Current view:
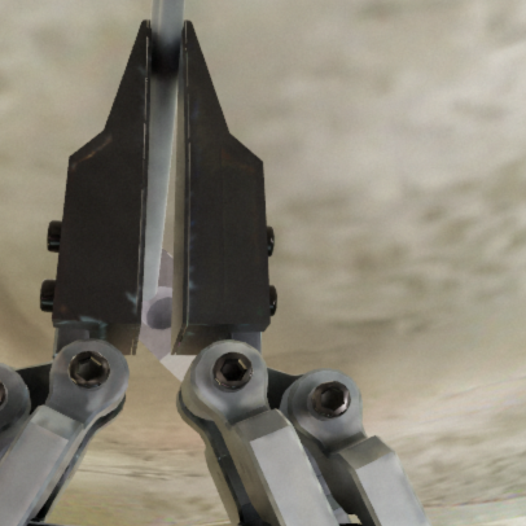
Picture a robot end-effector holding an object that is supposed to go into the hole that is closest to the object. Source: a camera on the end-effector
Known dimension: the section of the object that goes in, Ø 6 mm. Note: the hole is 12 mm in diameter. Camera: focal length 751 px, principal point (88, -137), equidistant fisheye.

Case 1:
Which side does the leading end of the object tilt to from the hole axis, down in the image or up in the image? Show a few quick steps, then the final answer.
Leading end at (144, 293)
50 mm back along its center line: (156, 163)
If it were straight, that would be at (94, 227)
The difference has a component of 63.6 px up in the image
At about 4.37 px/mm, that's 63.6 / 4.37 = 14.6 mm
Its back end leans asin(14.6 / 50) = 17° that way, so its leading end points down in the image
Answer: down

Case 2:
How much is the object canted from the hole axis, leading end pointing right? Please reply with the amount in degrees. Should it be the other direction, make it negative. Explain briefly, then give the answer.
Leading end at (144, 293)
50 mm back along its center line: (156, 163)
If it were straight, that would be at (94, 227)
The difference has a component of 60.2 px right
At about 4.86 px/mm, that's 60.2 / 4.86 = 12.4 mm
Its back end leans asin(12.4 / 50) = 14° that way, so its leading end points left
Answer: -14

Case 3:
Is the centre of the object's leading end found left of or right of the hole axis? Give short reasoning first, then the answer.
Leading end at (144, 293), hole at (161, 307)
Gap along the axis ≈ 2.3 mm
Pushed straight in, it lands at (146, 296)
Its miss has a component of 14.4 px left
Scale that way ≈ 3.9 px/mm
Offset = 14.4 / 3.9 = 3.7 mm
Answer: left

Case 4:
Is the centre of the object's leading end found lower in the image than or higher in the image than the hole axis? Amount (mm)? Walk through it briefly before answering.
Leading end at (144, 293), hole at (161, 307)
Gap along the axis ≈ 2.3 mm
Pushed straight in, it lands at (146, 296)
Its miss has a component of 13.3 px up in the image
Scale that way ≈ 3.59 px/mm
Offset = 13.3 / 3.59 = 3.7 mm
Answer: 3.7 mm higher

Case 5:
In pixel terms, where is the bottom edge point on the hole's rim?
(162, 329)

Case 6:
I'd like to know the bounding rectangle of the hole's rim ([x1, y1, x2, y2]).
[138, 286, 184, 329]

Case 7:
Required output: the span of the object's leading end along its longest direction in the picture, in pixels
24

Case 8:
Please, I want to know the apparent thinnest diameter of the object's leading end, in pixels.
18

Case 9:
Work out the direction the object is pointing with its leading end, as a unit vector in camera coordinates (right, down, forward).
[0.00, 0.92, 0.40]

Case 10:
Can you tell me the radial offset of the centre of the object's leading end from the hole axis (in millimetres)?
5.2
